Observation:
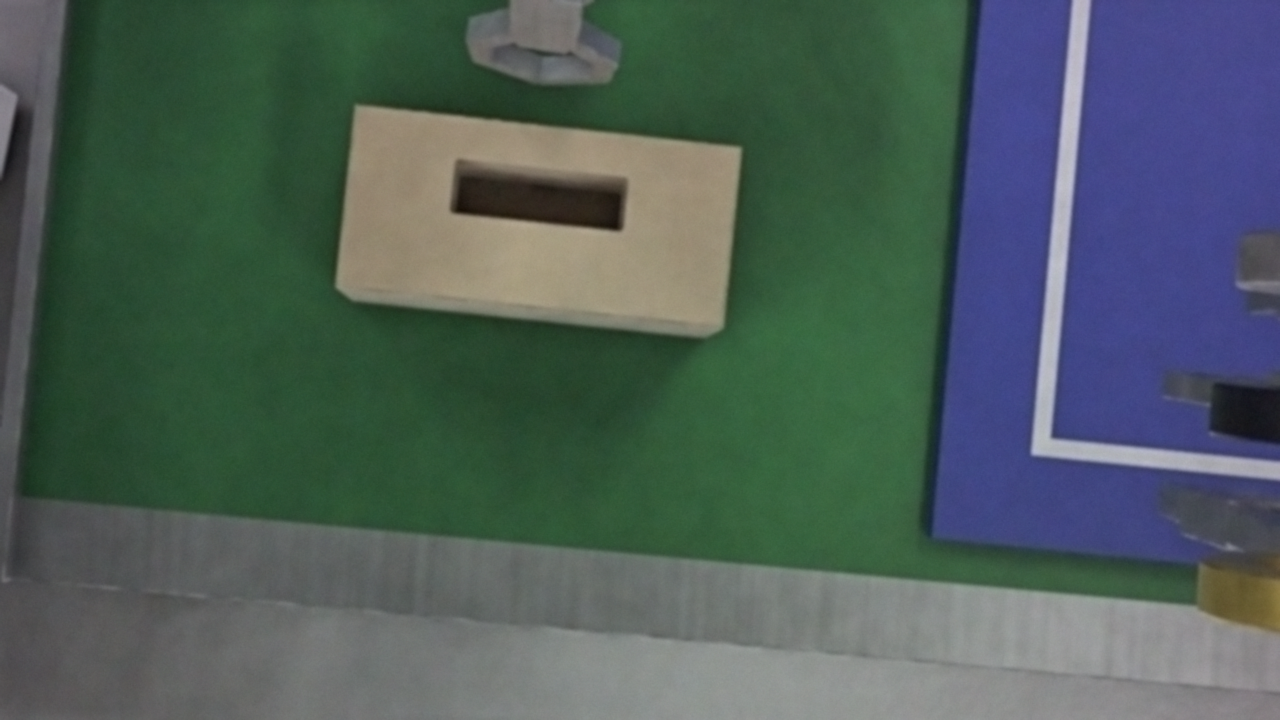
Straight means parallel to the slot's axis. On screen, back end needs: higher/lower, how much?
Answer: Lower, 6°
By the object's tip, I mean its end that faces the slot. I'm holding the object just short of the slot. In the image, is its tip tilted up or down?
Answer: Down
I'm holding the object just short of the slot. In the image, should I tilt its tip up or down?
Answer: Up
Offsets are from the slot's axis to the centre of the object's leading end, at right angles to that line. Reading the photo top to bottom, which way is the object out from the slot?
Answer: Toward the top
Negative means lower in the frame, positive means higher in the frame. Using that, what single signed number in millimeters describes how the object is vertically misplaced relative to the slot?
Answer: +18.8 mm
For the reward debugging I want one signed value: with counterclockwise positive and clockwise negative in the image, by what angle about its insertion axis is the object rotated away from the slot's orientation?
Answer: -3°
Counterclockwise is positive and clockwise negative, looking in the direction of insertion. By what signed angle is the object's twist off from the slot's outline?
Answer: -3°
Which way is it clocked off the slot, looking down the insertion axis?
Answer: Clockwise
